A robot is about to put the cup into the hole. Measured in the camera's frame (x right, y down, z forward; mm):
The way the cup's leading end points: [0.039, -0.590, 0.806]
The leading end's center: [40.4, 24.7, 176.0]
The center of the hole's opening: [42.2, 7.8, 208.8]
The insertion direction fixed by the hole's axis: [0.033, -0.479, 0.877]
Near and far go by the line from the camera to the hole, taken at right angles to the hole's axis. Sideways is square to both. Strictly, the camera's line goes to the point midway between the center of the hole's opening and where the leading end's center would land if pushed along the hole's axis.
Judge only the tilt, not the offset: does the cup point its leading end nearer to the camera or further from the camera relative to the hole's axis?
nearer
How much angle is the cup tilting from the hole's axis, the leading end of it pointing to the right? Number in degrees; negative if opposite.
3
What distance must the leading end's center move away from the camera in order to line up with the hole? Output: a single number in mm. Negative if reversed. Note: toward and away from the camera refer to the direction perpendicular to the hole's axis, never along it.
1
